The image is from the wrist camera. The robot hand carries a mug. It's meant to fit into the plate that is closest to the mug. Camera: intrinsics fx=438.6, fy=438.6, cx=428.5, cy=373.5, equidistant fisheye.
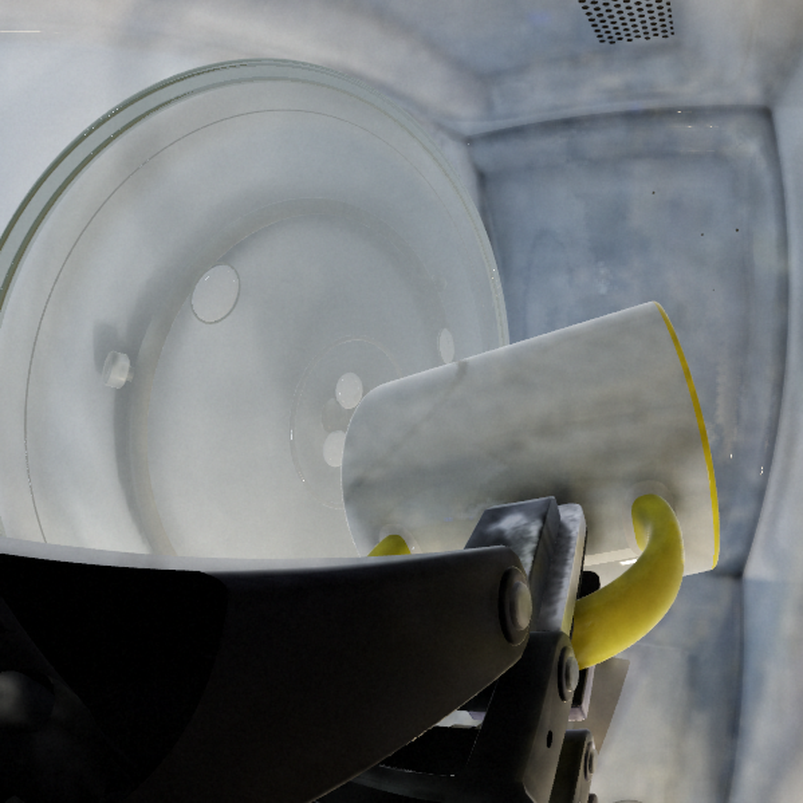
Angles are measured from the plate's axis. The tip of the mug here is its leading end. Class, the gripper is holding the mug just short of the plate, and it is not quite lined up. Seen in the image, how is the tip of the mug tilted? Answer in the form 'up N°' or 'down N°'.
down 18.8°
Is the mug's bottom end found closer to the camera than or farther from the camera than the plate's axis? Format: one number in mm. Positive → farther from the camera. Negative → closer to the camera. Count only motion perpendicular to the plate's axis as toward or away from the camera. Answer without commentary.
+7
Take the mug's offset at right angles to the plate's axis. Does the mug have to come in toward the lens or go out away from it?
in
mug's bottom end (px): (411, 492)
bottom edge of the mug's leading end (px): (422, 601)
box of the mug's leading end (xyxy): [337, 385, 460, 602]
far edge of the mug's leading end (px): (459, 496)
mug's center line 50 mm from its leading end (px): (546, 468)
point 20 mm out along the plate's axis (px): (419, 433)
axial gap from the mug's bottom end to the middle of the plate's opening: 17 mm
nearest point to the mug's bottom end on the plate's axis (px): (412, 432)
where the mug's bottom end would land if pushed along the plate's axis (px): (374, 483)
